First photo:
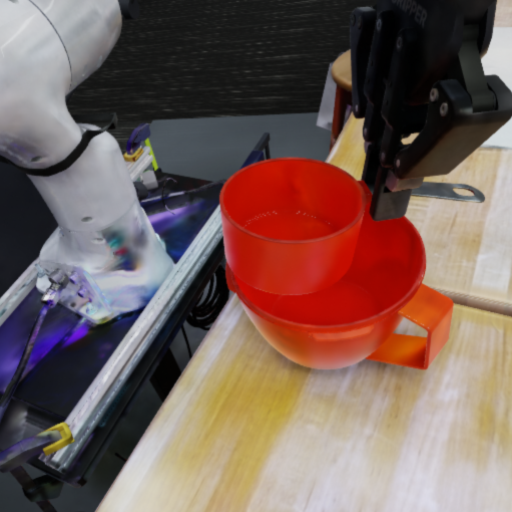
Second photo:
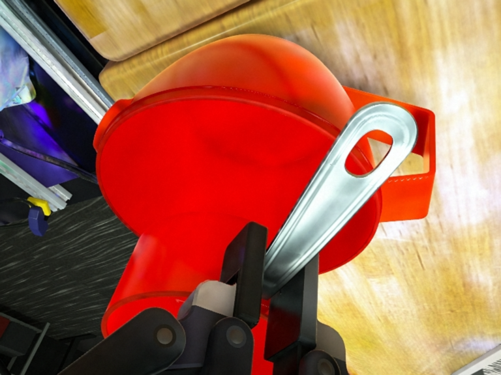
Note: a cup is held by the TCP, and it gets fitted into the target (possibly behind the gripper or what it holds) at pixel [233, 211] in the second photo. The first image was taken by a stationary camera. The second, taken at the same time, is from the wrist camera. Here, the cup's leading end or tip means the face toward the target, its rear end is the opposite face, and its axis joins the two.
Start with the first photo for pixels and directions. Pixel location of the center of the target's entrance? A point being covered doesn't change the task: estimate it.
(323, 251)
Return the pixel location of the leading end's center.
(288, 250)
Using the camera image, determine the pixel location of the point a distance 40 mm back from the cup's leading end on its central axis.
(291, 201)
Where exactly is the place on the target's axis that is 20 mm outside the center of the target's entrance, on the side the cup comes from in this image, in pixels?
(322, 230)
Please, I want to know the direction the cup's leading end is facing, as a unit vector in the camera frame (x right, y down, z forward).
[0.05, 0.66, 0.75]
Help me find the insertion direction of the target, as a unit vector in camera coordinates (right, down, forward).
[0.17, 0.63, 0.75]
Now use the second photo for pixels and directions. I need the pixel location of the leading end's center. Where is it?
(219, 267)
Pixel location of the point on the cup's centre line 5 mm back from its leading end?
(217, 275)
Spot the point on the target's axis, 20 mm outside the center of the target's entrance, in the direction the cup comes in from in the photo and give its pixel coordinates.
(224, 245)
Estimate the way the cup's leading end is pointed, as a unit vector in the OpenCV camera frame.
[0.12, -0.67, 0.73]
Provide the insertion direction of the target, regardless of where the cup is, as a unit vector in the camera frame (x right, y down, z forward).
[0.18, -0.75, 0.64]
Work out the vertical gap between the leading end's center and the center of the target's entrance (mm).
16.6 mm
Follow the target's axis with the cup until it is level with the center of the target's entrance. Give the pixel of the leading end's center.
(226, 240)
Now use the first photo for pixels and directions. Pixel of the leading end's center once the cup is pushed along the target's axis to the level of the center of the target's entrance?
(289, 267)
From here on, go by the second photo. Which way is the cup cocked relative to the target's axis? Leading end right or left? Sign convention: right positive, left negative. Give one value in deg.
-2
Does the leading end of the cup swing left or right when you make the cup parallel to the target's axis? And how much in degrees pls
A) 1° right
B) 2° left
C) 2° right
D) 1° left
C
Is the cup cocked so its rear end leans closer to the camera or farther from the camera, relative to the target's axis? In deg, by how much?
Closer, 7°
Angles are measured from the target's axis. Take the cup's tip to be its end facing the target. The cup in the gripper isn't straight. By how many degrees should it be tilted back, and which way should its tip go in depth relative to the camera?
7°, tip toward the camera
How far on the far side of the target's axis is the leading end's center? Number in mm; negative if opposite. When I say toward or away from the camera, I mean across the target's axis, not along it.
+27.8
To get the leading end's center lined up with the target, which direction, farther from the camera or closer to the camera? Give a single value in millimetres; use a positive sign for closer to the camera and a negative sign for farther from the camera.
+27.8
